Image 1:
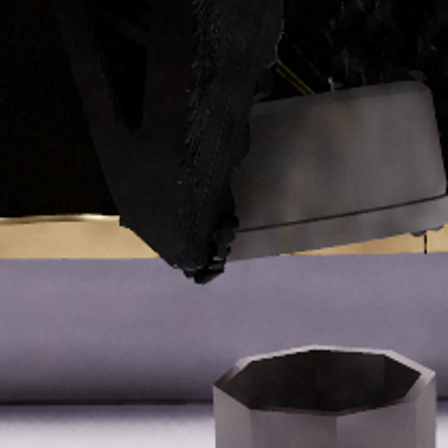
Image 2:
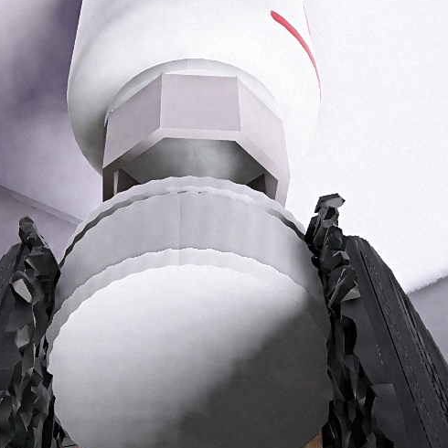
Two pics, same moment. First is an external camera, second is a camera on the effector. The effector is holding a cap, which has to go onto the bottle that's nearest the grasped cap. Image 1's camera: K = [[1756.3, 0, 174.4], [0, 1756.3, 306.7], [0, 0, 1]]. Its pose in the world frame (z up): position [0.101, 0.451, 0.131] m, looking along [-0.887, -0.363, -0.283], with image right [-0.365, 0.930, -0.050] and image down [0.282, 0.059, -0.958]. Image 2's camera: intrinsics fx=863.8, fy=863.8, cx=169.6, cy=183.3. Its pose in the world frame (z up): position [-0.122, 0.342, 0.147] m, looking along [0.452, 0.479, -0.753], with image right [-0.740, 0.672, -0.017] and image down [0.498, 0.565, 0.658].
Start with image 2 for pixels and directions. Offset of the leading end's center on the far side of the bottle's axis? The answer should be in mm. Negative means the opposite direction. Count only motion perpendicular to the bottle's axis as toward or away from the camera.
0

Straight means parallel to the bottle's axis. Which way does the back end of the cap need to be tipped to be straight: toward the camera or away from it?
The back end needs to be tipped away from the camera.

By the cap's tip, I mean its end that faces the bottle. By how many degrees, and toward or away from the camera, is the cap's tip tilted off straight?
14 degrees, away from the camera.
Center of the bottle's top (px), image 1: (324, 378)
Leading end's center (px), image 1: (315, 242)
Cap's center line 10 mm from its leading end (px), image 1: (300, 151)
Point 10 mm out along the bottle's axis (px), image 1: (322, 291)
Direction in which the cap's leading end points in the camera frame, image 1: [0.16, 0.98, 0.07]
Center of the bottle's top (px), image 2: (194, 202)
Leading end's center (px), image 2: (190, 293)
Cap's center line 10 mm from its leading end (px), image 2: (190, 350)
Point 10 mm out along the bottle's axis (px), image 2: (194, 260)
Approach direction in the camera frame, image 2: [0.02, -0.66, 0.75]
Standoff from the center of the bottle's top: 15 mm
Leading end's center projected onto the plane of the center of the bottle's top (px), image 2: (190, 199)
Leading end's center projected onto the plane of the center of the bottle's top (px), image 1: (319, 378)

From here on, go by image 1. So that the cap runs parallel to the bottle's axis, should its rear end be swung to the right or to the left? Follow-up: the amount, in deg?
7° right

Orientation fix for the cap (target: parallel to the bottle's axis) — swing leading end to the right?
No
